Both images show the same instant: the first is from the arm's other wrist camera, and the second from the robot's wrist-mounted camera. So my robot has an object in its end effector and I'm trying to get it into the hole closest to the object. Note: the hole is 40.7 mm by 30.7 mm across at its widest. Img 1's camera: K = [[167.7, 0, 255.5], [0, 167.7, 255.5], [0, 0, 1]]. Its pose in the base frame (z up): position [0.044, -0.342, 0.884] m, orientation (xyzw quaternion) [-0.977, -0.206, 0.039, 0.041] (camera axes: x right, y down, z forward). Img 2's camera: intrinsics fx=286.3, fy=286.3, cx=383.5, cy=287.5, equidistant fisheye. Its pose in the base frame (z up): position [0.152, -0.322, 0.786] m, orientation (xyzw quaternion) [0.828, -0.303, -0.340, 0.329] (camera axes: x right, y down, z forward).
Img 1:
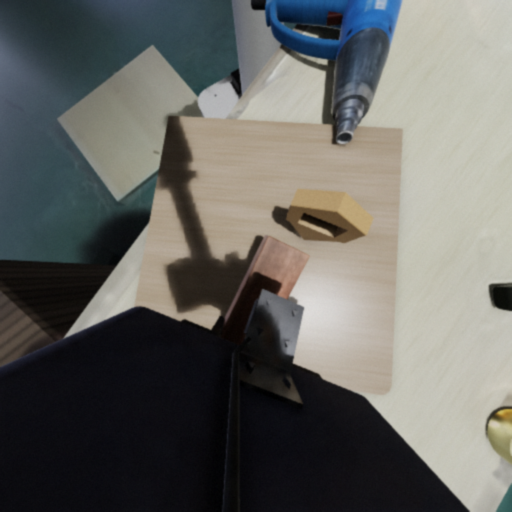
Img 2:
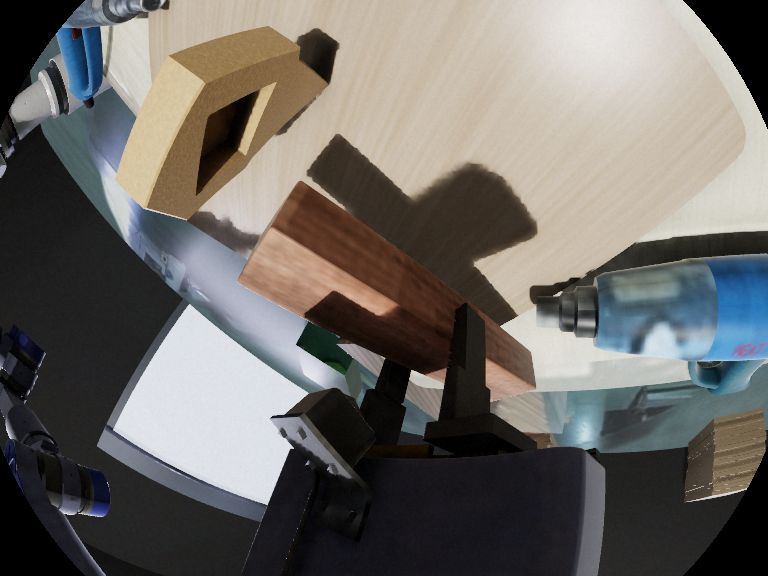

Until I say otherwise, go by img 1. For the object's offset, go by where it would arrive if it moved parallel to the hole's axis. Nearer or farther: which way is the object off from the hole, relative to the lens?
Nearer
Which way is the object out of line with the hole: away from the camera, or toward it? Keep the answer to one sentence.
It is out of line toward the camera.
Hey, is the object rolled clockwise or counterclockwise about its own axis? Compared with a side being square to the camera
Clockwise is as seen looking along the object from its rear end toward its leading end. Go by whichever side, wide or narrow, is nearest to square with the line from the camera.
Clockwise
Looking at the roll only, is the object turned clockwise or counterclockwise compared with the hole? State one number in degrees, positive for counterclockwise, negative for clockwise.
-12
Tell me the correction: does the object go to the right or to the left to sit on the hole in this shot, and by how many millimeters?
To the right, 22.5 millimeters
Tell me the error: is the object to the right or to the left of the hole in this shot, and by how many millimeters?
To the left, 22.5 millimeters
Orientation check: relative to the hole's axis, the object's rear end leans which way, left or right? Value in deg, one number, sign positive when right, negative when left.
-4
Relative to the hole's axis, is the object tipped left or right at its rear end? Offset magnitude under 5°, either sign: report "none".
none
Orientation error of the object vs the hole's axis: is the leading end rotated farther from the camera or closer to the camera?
Closer
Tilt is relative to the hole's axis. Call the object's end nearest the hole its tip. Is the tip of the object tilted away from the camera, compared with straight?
No
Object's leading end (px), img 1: (285, 244)
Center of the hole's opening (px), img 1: (320, 226)
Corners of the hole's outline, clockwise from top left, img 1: (303, 212), (348, 230), (334, 237), (297, 222)
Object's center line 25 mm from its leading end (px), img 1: (273, 268)
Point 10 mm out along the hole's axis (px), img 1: (316, 235)
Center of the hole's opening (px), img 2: (231, 139)
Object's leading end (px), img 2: (264, 231)
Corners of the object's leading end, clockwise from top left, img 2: (300, 178), (270, 227), (235, 283), (261, 234)
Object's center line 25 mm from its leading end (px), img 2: (316, 263)
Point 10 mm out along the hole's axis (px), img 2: (250, 155)
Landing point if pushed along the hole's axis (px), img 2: (210, 186)
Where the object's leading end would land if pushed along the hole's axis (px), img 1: (298, 215)
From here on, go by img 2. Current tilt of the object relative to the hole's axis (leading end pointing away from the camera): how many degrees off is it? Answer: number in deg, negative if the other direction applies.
-8
